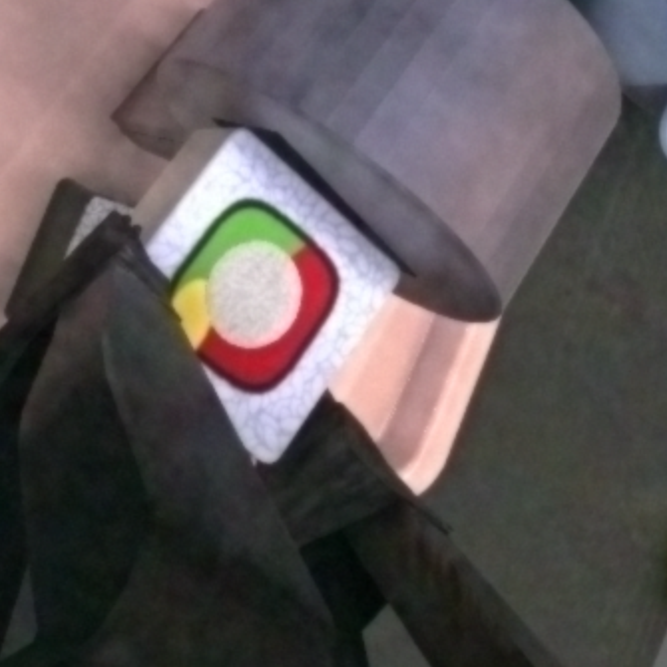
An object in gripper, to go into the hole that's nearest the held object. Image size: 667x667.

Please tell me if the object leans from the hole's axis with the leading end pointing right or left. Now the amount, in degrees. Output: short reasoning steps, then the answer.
Leading end at (298, 193)
20 mm back along its center line: (228, 290)
If it were straight, that would be at (228, 290)
The difference has a component of 0.1 px left
At about 6.22 px/mm, that's 0.1 / 6.22 = 0.0 mm
Its tail end leans asin(0.0 / 20) = 0° that way
=> 0°
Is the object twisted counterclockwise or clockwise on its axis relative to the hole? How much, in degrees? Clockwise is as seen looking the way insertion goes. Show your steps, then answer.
Across its leading end, its midline runs from (219, 123) to (373, 260)
Matched to the hole, that would run from (229, 124) to (361, 256)
So it's rolled about 12° counterclockwise
=> 12° counterclockwise
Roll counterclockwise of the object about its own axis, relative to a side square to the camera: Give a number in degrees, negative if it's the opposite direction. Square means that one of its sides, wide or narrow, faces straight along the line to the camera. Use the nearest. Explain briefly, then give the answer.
Across its leading end, its midline runs from (219, 123) to (373, 260)
Square to the camera, that would run from (212, 128) to (388, 261)
So it's rolled about 21° clockwise
=> -21
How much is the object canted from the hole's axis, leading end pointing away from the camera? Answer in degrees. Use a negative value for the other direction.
-1
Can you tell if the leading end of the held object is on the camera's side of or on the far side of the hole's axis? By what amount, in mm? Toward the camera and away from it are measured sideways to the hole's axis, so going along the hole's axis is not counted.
0.1 mm to the far side
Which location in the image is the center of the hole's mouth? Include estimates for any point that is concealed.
(312, 196)
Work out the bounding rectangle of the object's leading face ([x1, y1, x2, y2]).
[200, 122, 406, 269]
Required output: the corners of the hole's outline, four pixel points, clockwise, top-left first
(209, 116), (278, 131), (419, 278), (339, 247)
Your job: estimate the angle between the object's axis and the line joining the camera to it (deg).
78
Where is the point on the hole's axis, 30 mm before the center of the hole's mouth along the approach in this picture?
(205, 344)
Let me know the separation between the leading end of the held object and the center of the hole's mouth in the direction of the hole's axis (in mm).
1.1
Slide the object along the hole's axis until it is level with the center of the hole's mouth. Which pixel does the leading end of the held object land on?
(302, 188)
